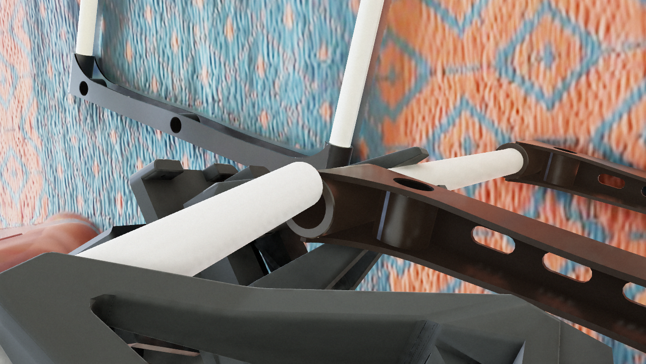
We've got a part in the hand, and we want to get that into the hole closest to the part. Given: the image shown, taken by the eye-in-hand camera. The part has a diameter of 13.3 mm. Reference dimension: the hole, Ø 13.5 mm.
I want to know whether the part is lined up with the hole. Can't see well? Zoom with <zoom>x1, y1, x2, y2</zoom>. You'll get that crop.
<zoom>180, 80, 390, 290</zoom>
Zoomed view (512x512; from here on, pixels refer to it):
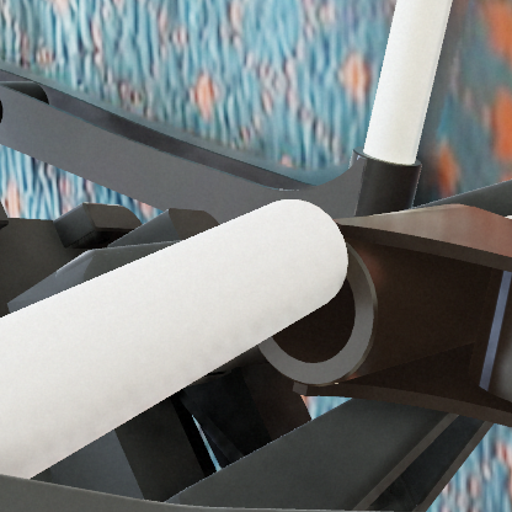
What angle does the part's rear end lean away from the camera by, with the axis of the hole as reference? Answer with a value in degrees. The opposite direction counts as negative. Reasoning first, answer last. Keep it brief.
If it were straight, the part would be seen about 37° from end-on
It's seen about 29° from end-on
Its rear end leans 37 - 29 = 8° towards the camera, so its leading end points away from the camera
So: -8
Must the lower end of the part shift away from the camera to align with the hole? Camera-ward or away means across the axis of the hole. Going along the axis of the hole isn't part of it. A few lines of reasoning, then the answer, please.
Leading end at [295, 255], hole at [308, 306]
Gap along the axis ≈ 3.3 mm
Pushed straight in, it lands at [312, 252]
Its miss has a component of 13.7 px towards the camera
Scale that way ≈ 6.76 px/mm
Offset = 13.7 / 6.76 = 2.0 mm
So: Yes
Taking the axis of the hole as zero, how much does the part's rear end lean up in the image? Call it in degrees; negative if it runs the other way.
-9
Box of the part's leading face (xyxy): [244, 199, 347, 310]
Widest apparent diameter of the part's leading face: 114 px
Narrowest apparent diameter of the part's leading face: 99 px
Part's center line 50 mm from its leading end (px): [51, 378]
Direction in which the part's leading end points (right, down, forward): [0.40, -0.21, 0.89]
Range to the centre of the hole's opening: 18.9 cm
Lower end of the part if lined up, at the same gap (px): [291, 310]
